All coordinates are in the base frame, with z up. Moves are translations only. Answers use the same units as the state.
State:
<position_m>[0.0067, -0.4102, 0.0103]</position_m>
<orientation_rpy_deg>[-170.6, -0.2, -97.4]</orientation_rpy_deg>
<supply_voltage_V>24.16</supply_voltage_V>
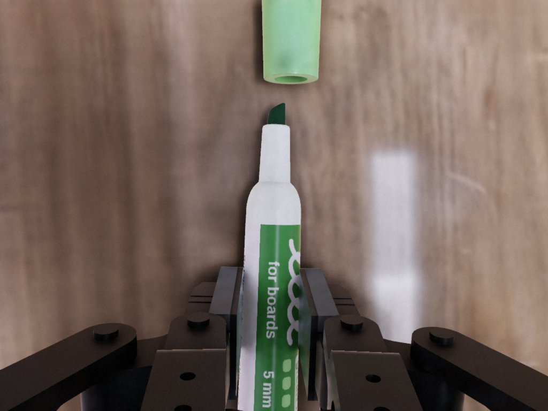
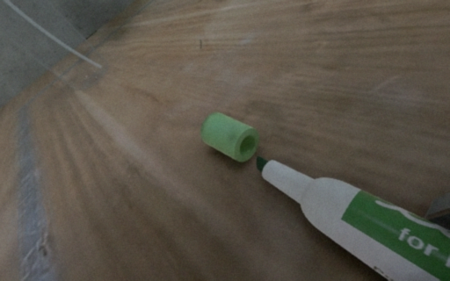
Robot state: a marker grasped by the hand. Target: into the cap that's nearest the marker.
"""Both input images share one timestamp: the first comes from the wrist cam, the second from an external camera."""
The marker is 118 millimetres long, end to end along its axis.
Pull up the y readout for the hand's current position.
-0.4102
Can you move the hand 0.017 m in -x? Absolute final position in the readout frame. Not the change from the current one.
[-0.0103, -0.4102, 0.0103]
